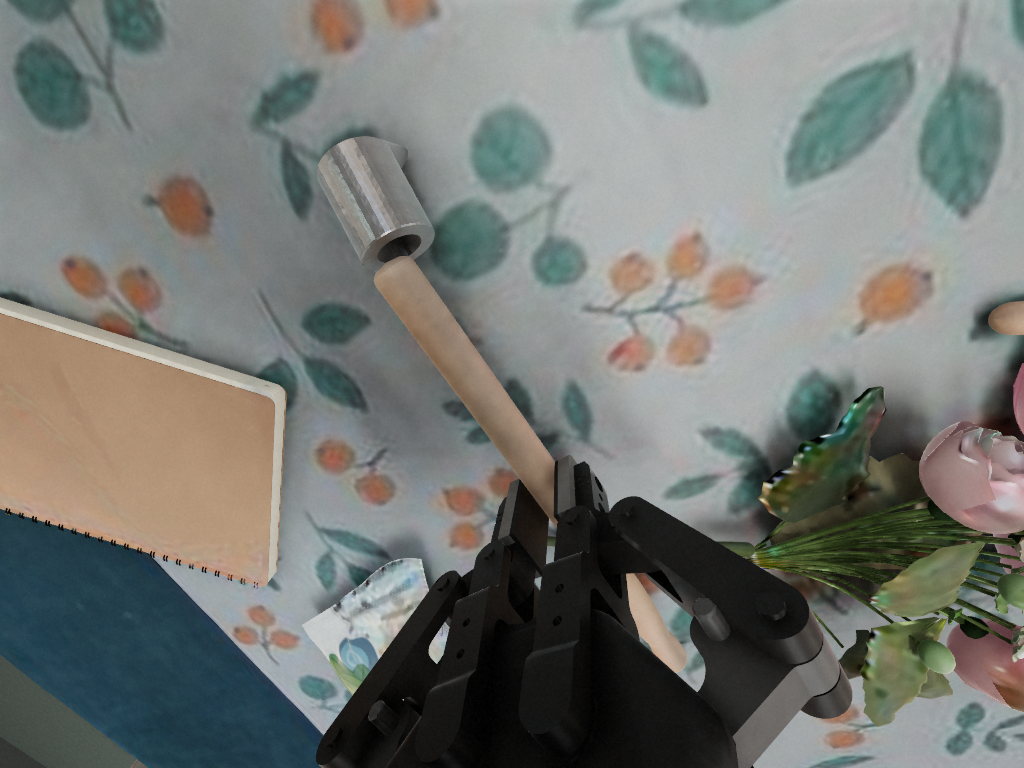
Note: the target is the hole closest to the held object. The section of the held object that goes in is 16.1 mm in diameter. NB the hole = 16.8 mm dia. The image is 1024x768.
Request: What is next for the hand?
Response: Tilt the held object's back end 8° left and 19° toward the camera, pivoting on its leading end. Move the held object 6.1 mm right and 2.0 mm away from the camera. Then slide it straight in.
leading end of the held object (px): [386, 262]
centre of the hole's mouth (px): [399, 249]
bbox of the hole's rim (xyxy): [377, 234, 421, 262]
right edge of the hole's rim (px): [421, 238]
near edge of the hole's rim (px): [394, 238]
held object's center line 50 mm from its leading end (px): [468, 375]
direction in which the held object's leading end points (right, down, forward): [-0.54, -0.79, -0.29]
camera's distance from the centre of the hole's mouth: 16.2 cm
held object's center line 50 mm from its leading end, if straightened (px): [454, 388]
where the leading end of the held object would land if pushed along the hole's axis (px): [382, 254]
